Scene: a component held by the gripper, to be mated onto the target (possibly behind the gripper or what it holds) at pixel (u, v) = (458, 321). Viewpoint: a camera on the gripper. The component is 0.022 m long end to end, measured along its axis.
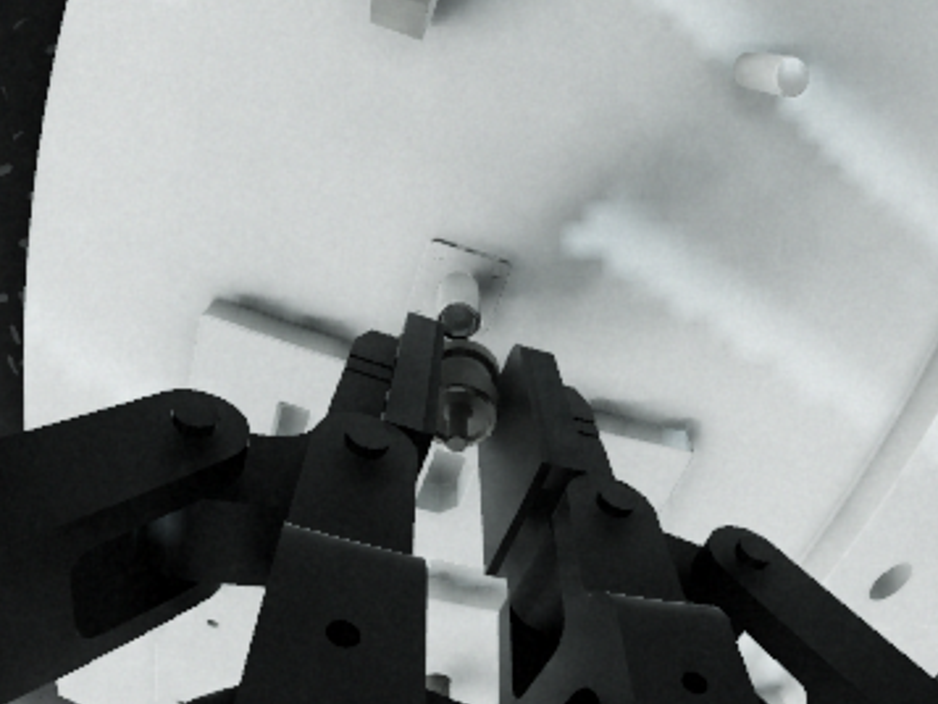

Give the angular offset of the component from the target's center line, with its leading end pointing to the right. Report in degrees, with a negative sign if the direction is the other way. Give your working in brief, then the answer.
Leading end at x=460, y=371
20 mm back along its center line: x=456, y=436
If it were straight, that would be at x=461, y=431
The difference has a component of 4.3 px to the left
At about 6.22 px/mm, that's 4.3 / 6.22 = 0.7 mm
Its tail end leans asin(0.7 / 20) = 2° that way, so its leading end points to the right
So: 2
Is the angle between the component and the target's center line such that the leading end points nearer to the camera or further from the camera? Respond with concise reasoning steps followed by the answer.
If it were straight, the component would be seen about 29° from end-on
It's seen about 32° from end-on
Its tail end leans 32 - 29 = 3° further from the camera, so its leading end points nearer to the camera
So: nearer
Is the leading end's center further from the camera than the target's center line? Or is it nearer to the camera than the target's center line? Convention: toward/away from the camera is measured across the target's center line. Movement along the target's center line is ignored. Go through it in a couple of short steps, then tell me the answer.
Leading end at x=460, y=371, target at x=458, y=321
Gap along the axis ≈ 2.3 mm
Pushed straight on, it lands at x=460, y=365
Its miss has a component of 44.2 px further from the camera
Scale that way ≈ 4.71 px/mm
Offset = 44.2 / 4.71 = 9.4 mm
So: further
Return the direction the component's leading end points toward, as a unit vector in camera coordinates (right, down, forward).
[0.01, -0.32, 0.95]
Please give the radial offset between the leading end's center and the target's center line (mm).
9.4 mm
